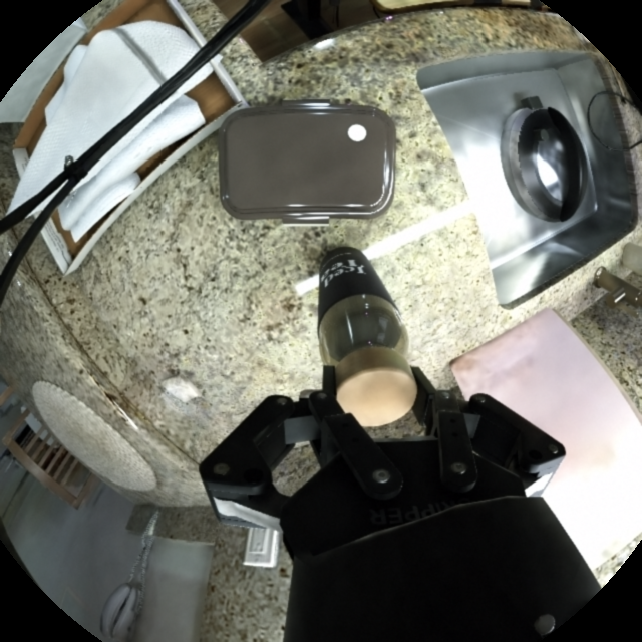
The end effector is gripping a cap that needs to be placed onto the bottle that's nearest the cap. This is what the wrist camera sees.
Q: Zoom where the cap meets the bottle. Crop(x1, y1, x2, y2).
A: crop(310, 300, 430, 420)
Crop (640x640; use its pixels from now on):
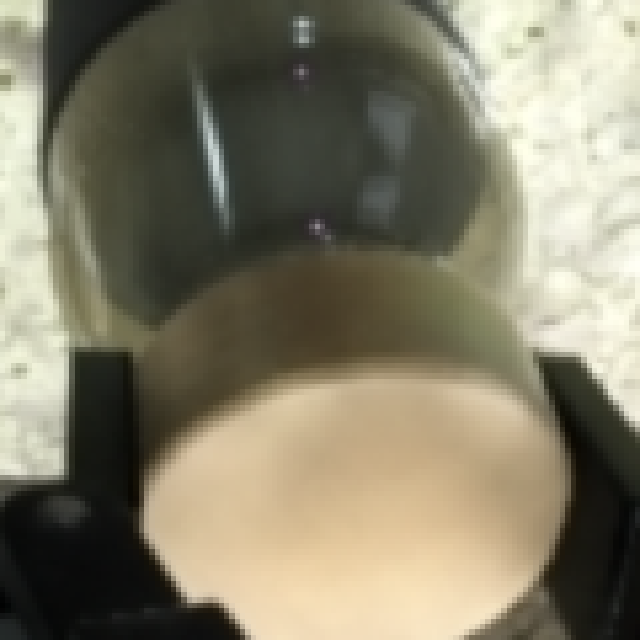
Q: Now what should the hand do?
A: It's lined up and straight, so push it straight on.
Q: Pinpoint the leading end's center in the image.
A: (328, 412)
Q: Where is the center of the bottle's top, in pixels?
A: (322, 383)
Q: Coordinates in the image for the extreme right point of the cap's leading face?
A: (532, 364)
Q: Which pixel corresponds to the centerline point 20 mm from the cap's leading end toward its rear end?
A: (350, 533)
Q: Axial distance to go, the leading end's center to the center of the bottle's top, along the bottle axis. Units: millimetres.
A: 4.9 mm
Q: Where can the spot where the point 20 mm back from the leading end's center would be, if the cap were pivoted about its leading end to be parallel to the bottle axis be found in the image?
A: (354, 530)
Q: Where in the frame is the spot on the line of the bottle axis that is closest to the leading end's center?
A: (328, 409)
